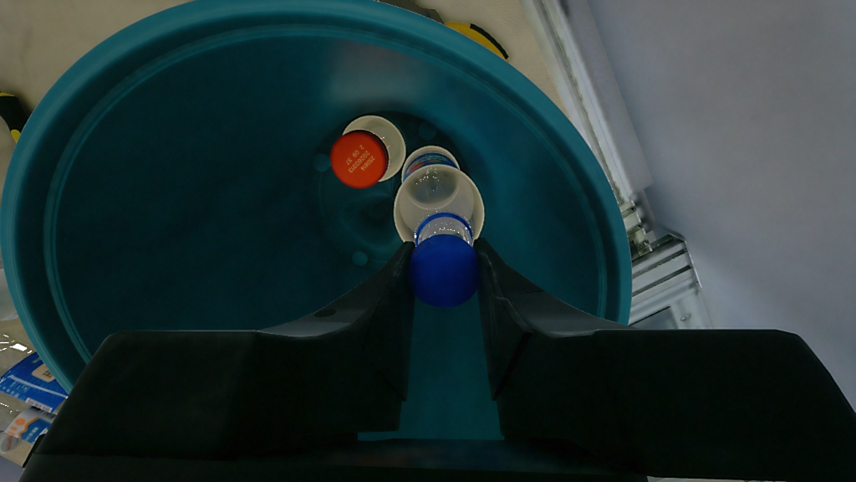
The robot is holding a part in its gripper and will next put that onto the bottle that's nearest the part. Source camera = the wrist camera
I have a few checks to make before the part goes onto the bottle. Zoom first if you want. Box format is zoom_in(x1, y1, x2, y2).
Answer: zoom_in(370, 180, 490, 300)
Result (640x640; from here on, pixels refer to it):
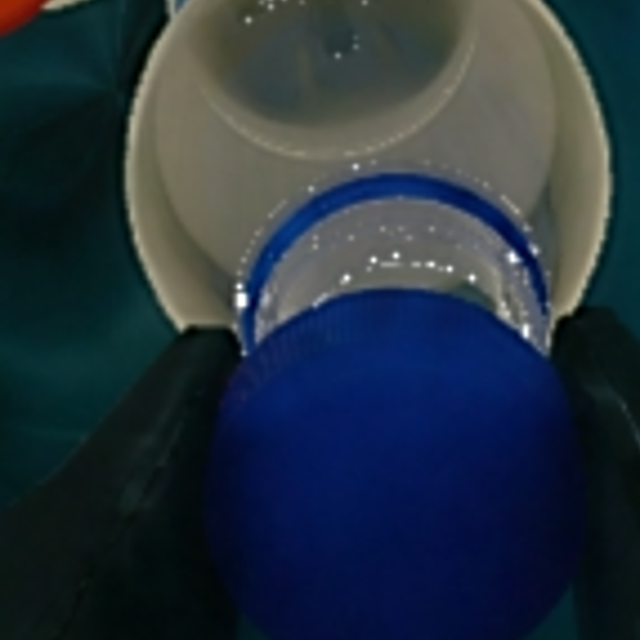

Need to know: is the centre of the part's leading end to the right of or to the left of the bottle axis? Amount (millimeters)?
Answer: Left, 2 mm
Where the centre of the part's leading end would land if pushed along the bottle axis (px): x=382, y=383
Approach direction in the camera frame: [-0.03, -0.38, 0.92]
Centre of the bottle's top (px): x=406, y=376
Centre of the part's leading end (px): x=394, y=454

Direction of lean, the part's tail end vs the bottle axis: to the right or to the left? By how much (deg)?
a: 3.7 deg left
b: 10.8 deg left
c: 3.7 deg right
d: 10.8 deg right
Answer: a
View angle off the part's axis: 26.3 deg
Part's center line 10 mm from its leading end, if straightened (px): x=403, y=512
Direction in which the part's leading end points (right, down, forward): [0.04, -0.37, 0.93]
